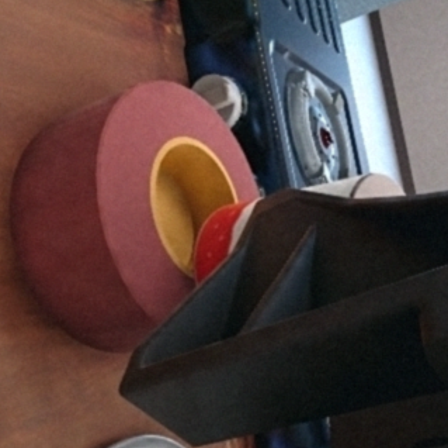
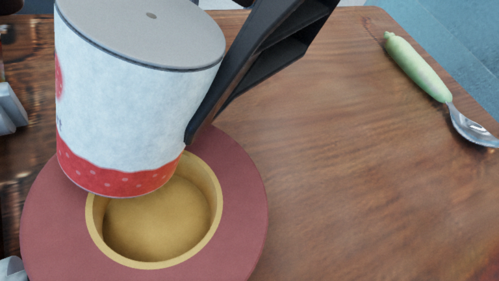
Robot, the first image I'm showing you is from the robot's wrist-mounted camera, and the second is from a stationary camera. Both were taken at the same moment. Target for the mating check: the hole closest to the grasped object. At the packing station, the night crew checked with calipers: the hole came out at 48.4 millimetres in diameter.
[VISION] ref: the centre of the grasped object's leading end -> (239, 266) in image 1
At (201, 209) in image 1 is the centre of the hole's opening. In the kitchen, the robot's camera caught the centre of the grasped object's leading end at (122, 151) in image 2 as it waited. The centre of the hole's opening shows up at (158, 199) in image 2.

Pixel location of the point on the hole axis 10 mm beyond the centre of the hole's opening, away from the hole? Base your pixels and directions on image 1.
(224, 203)

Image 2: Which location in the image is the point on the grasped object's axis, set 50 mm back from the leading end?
(144, 49)

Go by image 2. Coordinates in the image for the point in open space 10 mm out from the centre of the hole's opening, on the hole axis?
(158, 189)

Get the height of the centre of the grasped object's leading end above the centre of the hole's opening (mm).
6.4 mm

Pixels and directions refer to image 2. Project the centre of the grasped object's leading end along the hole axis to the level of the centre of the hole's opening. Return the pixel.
(124, 159)

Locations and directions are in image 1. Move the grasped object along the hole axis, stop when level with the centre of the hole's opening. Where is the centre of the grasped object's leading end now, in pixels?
(225, 268)

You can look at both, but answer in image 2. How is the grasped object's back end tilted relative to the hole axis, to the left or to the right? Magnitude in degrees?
right, 13 deg

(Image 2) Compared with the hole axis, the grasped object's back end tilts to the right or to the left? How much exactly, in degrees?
right, 13 deg

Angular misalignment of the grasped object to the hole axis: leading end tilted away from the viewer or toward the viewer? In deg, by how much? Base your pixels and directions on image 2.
toward, 5 deg

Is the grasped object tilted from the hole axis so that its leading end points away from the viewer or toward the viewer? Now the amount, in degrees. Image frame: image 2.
toward, 5 deg

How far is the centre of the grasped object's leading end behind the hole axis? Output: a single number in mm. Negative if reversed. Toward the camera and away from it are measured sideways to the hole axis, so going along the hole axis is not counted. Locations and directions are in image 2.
21.2

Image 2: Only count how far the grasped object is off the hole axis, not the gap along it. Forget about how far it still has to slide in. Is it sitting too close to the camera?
No

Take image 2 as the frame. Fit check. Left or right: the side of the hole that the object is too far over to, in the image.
Left

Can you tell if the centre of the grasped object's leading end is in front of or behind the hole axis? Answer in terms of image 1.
behind

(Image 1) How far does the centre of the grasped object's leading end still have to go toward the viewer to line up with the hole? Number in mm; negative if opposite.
6.6

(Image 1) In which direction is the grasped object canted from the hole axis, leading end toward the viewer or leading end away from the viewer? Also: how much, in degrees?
away, 14 deg
